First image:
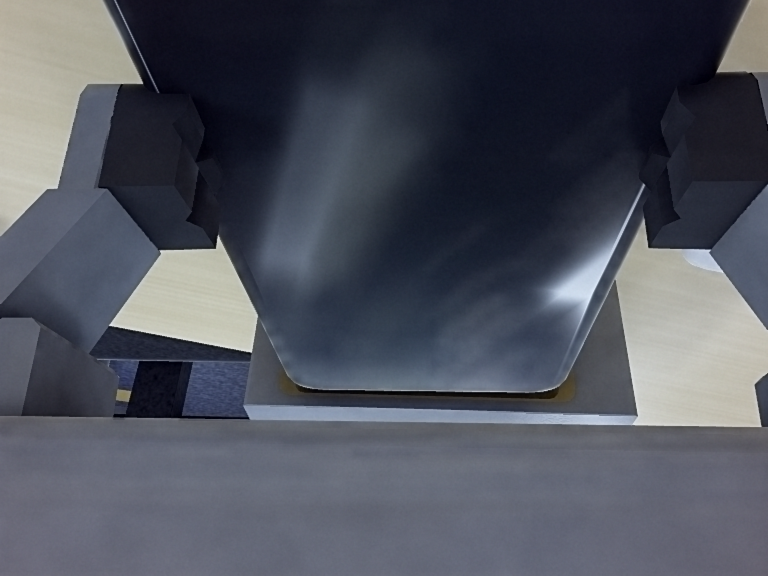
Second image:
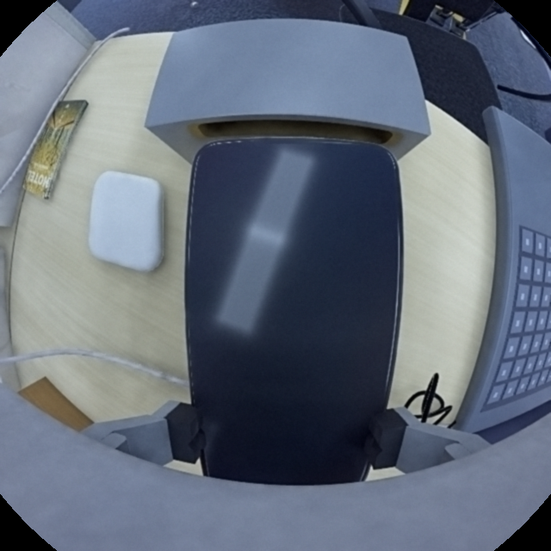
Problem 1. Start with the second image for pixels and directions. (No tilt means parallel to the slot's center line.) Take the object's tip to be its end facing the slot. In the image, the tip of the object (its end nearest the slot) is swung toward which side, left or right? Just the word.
left

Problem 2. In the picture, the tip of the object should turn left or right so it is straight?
right

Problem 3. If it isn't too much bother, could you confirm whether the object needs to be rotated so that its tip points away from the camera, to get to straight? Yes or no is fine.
No

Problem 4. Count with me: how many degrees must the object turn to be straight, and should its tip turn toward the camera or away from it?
5 degrees, toward the camera.

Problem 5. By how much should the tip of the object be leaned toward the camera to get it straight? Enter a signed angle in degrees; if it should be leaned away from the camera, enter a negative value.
5°

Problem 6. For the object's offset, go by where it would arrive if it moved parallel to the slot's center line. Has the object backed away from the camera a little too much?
No

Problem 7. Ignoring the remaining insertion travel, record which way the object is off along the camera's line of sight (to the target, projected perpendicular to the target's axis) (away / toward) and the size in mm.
Toward, 4 mm

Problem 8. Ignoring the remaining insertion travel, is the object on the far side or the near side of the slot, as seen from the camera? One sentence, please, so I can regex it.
It is on the near side.
